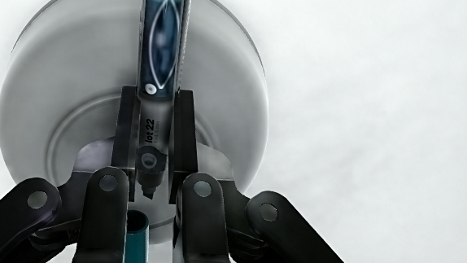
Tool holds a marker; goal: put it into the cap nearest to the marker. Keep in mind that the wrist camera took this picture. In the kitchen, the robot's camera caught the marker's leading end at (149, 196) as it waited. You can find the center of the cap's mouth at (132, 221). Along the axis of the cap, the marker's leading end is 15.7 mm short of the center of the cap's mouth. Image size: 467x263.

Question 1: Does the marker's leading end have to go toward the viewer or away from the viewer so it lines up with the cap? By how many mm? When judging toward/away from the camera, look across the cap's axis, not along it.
0.2 mm away
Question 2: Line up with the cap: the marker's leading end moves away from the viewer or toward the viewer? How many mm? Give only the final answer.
0.2 mm away
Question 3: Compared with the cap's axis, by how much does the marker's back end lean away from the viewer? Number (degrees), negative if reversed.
-12
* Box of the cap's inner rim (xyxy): [118, 211, 146, 231]
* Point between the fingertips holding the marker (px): (156, 105)
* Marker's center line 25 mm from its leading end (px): (153, 158)
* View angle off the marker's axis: 39°
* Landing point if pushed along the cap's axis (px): (147, 222)
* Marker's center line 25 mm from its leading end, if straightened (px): (153, 151)
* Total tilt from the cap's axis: 12°
